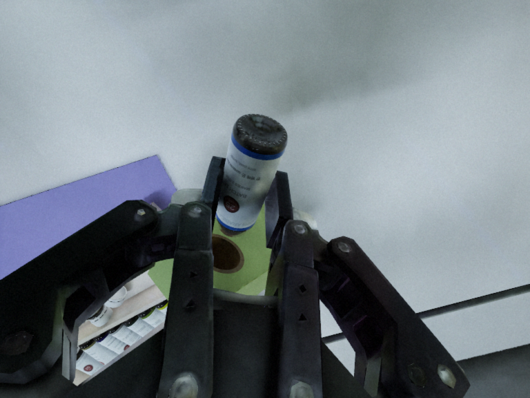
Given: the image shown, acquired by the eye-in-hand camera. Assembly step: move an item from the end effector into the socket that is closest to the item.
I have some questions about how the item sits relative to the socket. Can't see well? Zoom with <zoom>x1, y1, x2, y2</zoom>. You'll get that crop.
<zoom>160, 80, 380, 300</zoom>
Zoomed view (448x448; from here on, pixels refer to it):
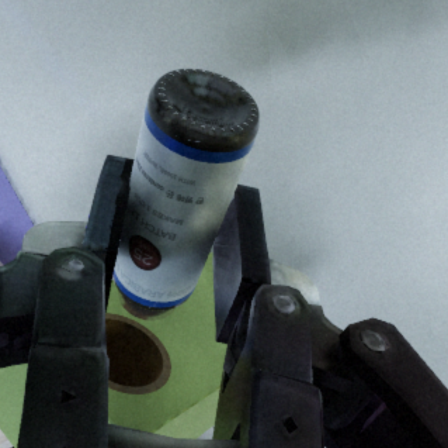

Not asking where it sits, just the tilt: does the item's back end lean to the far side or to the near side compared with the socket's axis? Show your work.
If it were straight, the item would be seen about 57° from end-on
It's seen about 36° from end-on
Its back end leans 57 - 36 = 21° to the near side, so its leading end points to the far side
Answer: Near side

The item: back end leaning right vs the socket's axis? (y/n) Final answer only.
No
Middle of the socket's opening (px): [122, 351]
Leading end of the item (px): [148, 294]
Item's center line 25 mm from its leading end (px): [165, 240]
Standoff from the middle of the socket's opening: 23.9 mm
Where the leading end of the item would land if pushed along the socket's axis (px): [117, 350]
